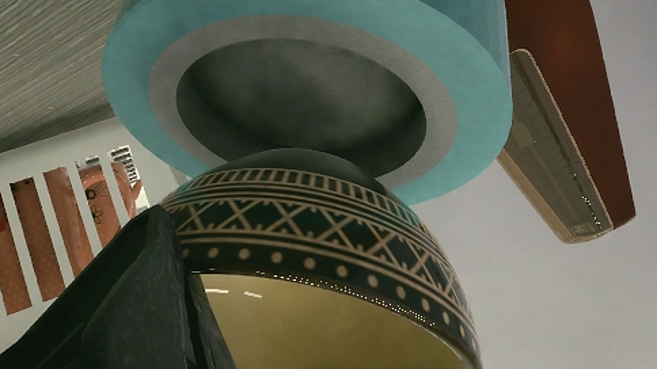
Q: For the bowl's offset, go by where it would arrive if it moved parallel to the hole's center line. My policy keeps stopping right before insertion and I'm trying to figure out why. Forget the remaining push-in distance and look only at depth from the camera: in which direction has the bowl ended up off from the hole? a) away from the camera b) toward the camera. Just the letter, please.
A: a
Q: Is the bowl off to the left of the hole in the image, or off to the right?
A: It's off to the right.
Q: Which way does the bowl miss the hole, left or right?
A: right
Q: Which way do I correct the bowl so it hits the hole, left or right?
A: left
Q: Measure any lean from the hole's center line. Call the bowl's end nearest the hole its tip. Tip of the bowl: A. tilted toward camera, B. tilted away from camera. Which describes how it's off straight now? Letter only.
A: B
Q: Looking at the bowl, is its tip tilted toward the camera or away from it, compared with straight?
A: away
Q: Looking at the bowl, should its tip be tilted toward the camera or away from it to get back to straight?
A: toward
